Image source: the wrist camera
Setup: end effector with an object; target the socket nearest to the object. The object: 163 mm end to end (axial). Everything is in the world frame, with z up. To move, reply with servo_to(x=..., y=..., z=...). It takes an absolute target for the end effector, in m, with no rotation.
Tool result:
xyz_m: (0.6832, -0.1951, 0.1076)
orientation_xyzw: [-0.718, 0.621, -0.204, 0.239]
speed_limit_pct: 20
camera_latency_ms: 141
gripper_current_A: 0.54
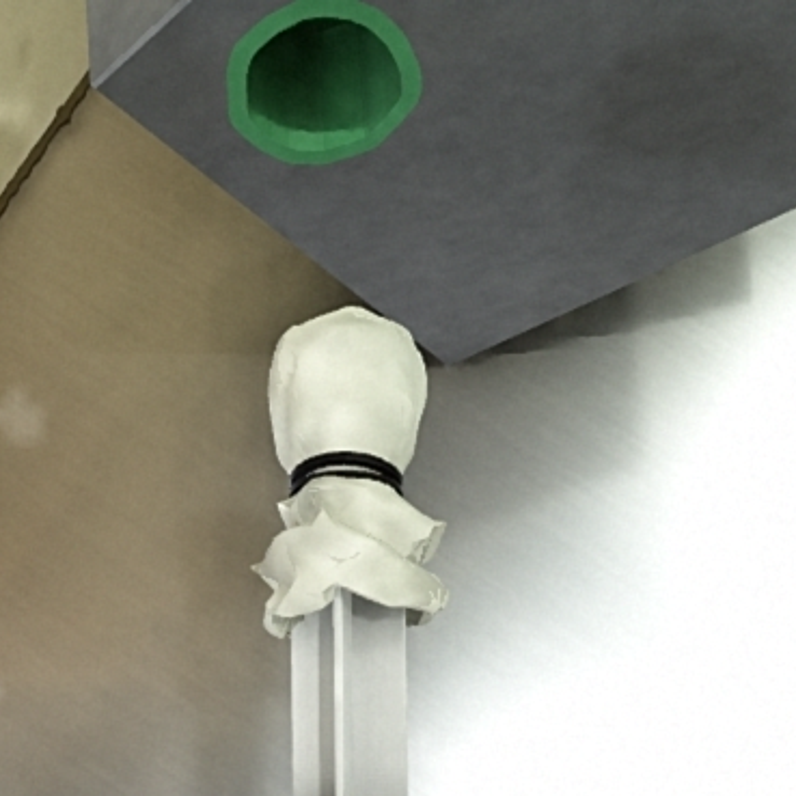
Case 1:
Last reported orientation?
[-0.718, 0.621, -0.204, 0.239]
